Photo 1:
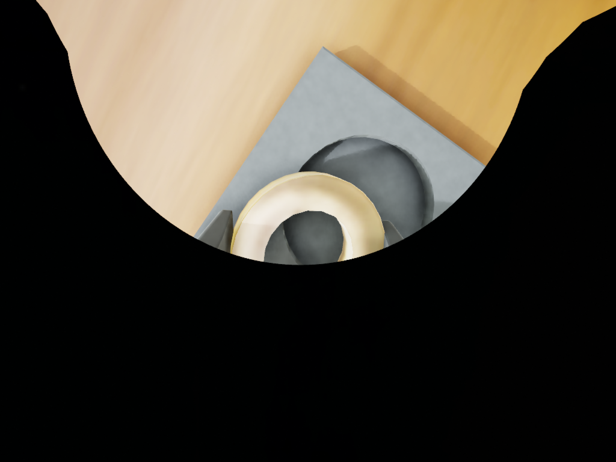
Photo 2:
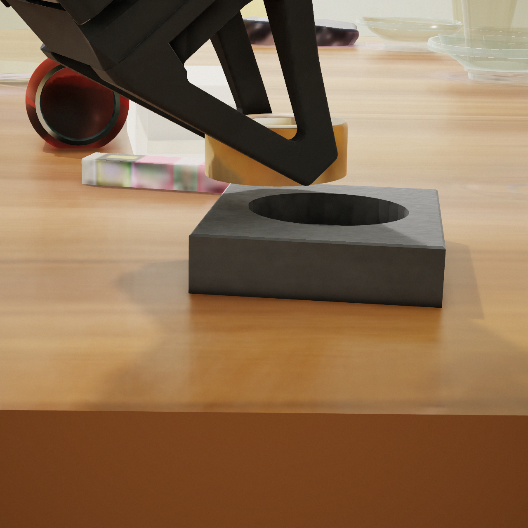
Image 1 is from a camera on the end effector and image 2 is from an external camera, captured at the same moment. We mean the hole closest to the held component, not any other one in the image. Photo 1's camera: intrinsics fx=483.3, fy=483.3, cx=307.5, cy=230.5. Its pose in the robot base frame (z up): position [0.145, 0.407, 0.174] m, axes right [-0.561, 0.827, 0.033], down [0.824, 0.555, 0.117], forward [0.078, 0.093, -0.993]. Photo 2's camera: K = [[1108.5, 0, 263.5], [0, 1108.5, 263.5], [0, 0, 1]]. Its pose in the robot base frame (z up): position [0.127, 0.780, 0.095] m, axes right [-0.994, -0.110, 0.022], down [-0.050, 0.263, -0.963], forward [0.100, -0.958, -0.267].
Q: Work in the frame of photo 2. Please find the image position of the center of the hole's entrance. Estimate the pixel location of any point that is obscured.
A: (327, 208)
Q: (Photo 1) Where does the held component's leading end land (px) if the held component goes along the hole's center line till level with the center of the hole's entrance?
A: (301, 241)
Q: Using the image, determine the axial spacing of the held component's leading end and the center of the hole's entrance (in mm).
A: 8.6
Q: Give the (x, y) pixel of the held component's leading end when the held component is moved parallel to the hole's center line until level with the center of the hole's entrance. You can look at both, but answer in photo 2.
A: (274, 199)
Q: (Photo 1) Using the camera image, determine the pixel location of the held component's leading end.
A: (301, 244)
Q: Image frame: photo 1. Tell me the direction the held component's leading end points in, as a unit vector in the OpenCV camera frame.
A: [-0.03, -0.15, 0.99]
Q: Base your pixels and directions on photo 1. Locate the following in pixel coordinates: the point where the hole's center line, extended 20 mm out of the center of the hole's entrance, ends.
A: (367, 217)
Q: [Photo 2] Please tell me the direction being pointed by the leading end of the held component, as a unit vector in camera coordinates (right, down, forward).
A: [0.01, 0.96, 0.28]
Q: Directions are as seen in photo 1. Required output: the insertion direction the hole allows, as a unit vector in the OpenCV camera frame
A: [-0.03, -0.12, 0.99]
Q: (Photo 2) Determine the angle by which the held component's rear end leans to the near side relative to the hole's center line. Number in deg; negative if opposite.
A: 1
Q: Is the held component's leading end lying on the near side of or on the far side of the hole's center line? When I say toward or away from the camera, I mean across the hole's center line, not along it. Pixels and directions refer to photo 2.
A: far side
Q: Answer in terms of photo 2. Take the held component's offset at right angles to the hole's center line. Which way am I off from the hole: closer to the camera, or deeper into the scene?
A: Deeper into the scene.
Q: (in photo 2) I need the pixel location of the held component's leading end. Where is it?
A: (275, 173)
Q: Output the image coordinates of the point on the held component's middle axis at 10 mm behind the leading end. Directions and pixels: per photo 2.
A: (275, 143)
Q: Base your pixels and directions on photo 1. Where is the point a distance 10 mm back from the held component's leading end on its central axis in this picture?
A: (302, 251)
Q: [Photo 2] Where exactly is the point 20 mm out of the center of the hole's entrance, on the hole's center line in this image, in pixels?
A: (330, 146)
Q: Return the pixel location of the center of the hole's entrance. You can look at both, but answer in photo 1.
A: (358, 212)
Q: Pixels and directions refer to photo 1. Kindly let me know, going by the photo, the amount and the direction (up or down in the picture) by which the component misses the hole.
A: Down, 9.3 mm
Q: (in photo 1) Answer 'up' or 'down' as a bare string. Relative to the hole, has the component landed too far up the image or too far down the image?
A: down
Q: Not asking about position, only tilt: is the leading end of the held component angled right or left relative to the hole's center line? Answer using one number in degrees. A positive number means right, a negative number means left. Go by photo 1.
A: 0
